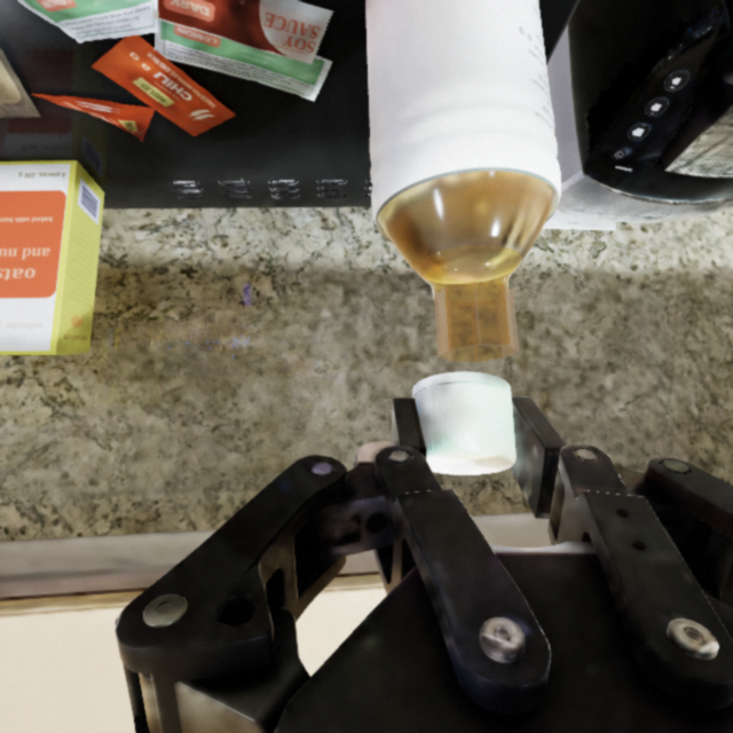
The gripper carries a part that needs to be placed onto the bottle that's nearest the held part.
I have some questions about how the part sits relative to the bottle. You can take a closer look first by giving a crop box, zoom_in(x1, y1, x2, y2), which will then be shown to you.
zoom_in(320, 260, 550, 490)
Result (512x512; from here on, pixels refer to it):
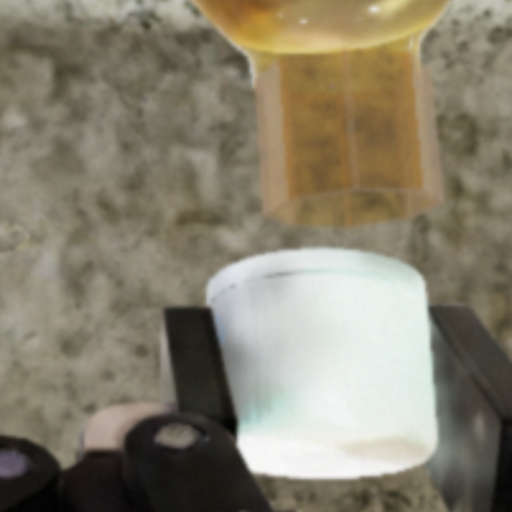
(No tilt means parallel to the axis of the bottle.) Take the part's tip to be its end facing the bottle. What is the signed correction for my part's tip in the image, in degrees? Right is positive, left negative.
-2.5°
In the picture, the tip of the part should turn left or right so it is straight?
left
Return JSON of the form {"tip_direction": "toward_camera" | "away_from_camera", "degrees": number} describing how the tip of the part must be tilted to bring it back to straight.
{"tip_direction": "toward_camera", "degrees": 13.8}
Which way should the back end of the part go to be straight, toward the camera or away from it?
Away from the camera, by 13.8°.
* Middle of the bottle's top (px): (352, 210)
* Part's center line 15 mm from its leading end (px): (316, 388)
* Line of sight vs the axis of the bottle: 77.5 degrees
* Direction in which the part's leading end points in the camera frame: [0.05, -0.91, 0.42]
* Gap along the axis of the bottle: 12.4 mm
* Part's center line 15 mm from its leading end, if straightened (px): (321, 392)
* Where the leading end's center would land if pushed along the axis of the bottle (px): (307, 208)
